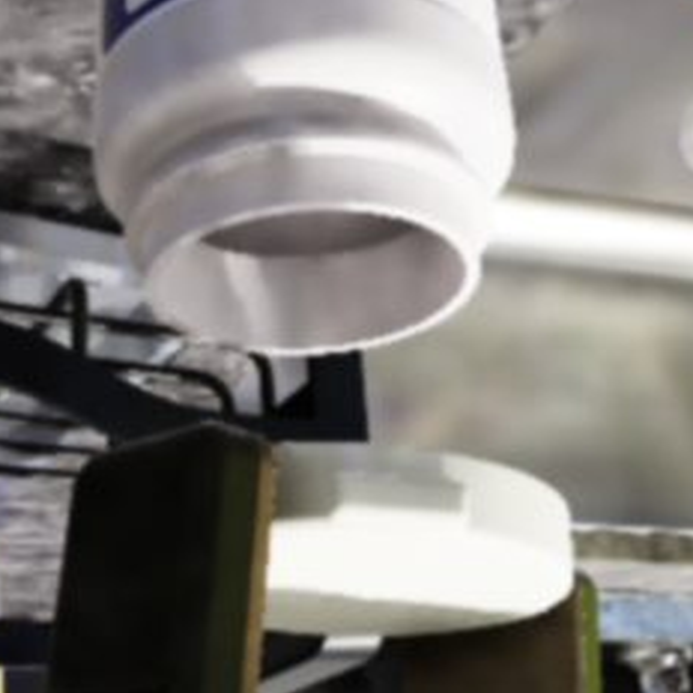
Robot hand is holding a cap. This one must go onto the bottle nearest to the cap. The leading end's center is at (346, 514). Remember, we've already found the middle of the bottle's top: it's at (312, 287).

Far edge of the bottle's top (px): (318, 354)
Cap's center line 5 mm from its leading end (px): (345, 563)
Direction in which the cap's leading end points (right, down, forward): [0.03, -0.91, 0.41]
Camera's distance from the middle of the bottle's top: 15.0 cm

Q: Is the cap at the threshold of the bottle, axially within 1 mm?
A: No
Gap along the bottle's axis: 27 mm
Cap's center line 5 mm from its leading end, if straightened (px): (350, 563)
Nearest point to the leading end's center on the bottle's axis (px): (329, 528)
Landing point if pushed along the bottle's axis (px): (327, 267)

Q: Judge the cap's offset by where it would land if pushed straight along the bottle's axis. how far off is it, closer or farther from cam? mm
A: closer, 4 mm

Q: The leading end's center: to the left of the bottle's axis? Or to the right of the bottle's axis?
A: Right

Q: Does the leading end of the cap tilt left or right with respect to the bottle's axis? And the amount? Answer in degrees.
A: Right, 5°

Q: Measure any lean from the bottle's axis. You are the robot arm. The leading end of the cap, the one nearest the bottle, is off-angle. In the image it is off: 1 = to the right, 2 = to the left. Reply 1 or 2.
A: 1
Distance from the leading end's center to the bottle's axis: 5 mm
